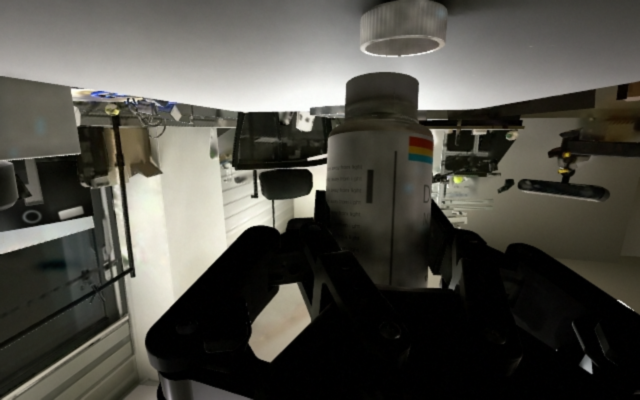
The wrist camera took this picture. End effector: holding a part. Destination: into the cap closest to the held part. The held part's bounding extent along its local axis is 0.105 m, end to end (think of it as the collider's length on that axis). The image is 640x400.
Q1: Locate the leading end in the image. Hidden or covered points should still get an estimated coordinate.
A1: (381, 85)
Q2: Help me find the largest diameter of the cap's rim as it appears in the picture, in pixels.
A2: 75
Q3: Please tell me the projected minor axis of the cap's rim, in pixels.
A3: 18
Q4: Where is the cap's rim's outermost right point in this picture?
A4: (439, 45)
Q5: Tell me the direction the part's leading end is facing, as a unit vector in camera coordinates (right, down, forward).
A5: [0.04, -1.00, -0.01]
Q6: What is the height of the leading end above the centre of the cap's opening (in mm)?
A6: 17.8
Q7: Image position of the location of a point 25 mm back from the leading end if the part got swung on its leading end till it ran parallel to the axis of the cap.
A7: (379, 138)
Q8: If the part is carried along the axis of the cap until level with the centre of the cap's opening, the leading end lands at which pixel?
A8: (383, 46)
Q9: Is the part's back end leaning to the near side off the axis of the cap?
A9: yes
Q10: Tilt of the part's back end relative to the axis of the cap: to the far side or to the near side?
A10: near side
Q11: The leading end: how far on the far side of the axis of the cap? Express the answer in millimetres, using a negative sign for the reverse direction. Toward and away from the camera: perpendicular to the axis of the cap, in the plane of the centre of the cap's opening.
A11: -4.5
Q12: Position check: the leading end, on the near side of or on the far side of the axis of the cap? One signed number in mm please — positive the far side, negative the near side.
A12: -4.5
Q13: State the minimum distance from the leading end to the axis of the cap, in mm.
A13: 9.7
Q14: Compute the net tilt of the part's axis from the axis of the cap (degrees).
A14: 12
